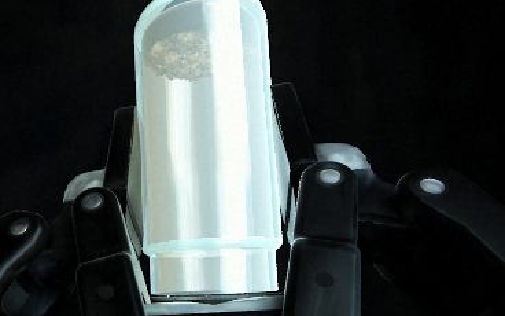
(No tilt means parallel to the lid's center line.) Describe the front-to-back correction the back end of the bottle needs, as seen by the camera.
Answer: Leaning away from the camera
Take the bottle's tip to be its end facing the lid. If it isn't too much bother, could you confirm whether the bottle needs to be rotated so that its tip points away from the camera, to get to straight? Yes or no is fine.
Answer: No
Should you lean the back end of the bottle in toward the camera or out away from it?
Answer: away
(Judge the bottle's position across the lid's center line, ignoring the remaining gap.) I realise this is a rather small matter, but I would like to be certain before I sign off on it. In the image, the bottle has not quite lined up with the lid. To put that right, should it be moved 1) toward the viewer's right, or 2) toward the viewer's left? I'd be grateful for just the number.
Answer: 1
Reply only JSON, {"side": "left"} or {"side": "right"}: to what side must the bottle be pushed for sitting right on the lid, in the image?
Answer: {"side": "right"}
